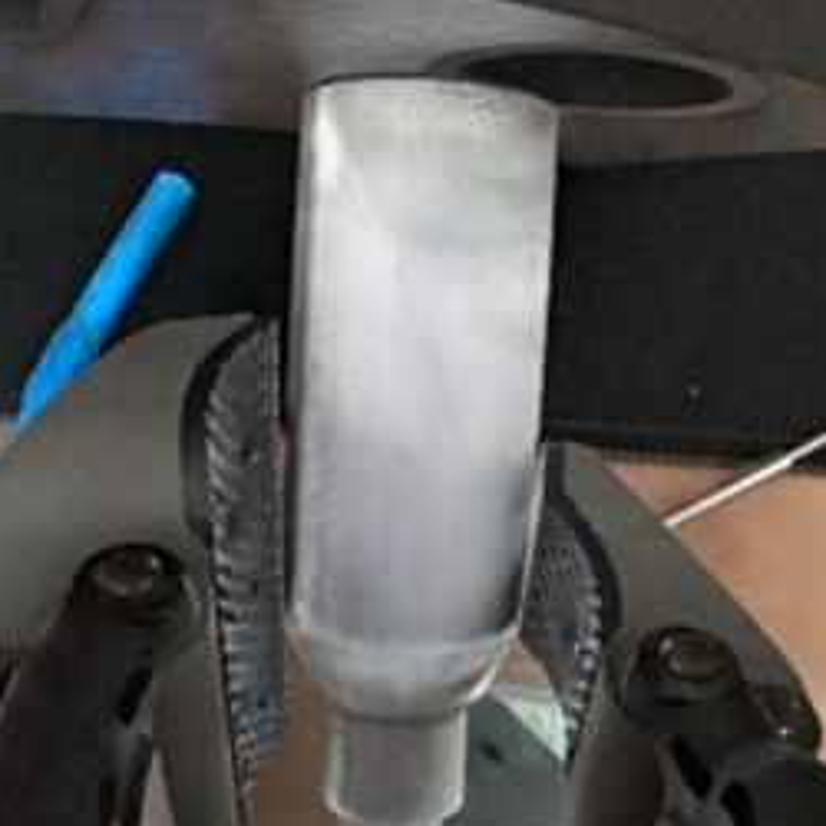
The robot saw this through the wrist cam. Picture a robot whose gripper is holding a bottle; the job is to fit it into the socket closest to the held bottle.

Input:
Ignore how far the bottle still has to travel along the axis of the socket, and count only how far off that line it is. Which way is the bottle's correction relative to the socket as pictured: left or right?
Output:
Right
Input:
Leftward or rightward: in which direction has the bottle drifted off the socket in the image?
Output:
Leftward
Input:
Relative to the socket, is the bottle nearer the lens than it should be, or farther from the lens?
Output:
Farther
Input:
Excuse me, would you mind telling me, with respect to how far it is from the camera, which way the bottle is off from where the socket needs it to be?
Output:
Too far from the camera
